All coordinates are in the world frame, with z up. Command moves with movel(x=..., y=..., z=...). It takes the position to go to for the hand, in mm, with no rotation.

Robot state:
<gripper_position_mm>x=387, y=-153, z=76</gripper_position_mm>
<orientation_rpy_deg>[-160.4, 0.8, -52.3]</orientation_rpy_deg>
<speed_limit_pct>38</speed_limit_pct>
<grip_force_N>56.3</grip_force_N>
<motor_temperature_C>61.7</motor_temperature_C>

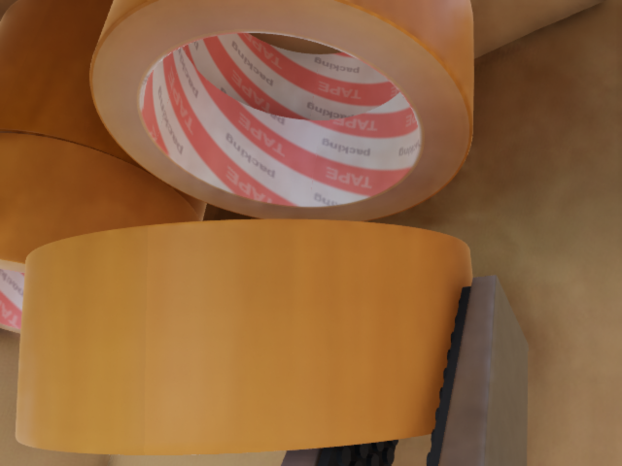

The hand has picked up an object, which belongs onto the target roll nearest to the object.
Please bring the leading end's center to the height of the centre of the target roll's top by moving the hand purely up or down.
movel(x=387, y=-153, z=37)
